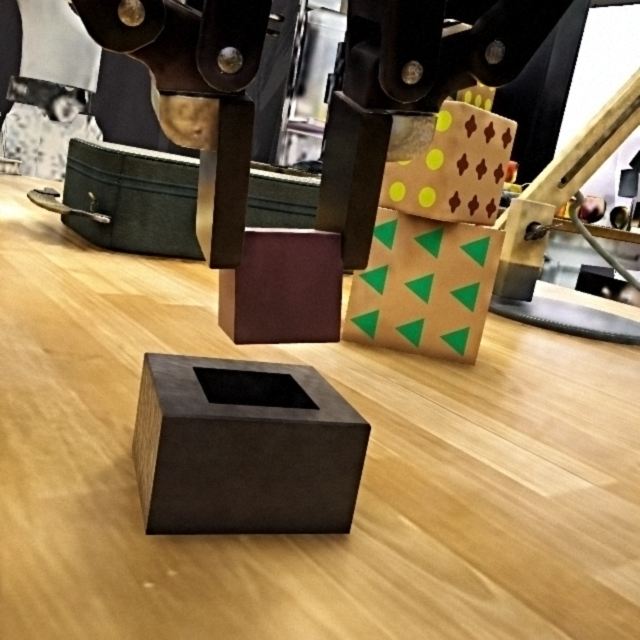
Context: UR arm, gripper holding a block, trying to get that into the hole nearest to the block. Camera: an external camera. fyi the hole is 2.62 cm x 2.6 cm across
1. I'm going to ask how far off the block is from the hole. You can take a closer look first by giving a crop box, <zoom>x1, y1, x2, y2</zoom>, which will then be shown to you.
<zoom>130, 180, 390, 440</zoom>
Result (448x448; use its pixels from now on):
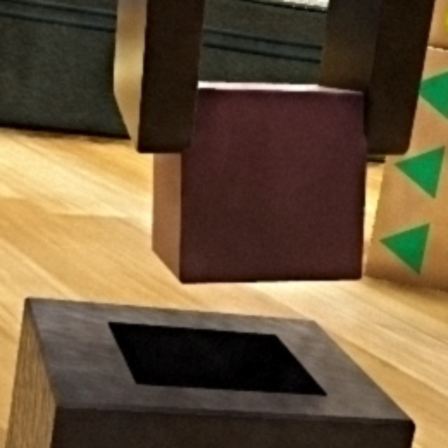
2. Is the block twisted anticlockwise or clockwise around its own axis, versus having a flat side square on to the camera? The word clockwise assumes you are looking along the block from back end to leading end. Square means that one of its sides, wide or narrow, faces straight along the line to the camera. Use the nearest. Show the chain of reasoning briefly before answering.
Across its leading end, its midline runs from (164, 267) to (336, 264)
Square to the camera, that would run from (163, 263) to (339, 268)
So it's rolled about 13° anticlockwise
=> Anticlockwise
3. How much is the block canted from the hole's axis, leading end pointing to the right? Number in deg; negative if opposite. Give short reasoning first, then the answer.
Leading end at (252, 265)
20 mm back along its center line: (256, 126)
If it were straight, that would be at (275, 129)
The difference has a component of 19.6 px to the left
At about 7.09 px/mm, that's 19.6 / 7.09 = 2.8 mm
Its back end leans asin(2.8 / 20) = 8° that way, so its leading end points to the right
=> +8
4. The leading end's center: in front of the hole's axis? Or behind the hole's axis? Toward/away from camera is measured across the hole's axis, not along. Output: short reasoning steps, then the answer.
Leading end at (252, 265), hole at (212, 357)
Gap along the axis ≈ 12.5 mm
Pushed straight in, it lands at (238, 347)
Its miss has a component of 13.6 px away from the viewer
Scale that way ≈ 2.1 px/mm
Offset = 13.6 / 2.1 = 6.5 mm
=> Behind
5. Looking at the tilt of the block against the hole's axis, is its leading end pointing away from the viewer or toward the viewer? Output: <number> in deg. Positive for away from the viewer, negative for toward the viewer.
-3
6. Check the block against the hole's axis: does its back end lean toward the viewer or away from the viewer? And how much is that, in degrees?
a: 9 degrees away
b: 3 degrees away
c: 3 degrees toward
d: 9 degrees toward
b
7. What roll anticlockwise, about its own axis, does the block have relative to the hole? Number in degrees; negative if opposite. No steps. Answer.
-2
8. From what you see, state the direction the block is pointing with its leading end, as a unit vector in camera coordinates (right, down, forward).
[-0.04, 0.99, 0.16]
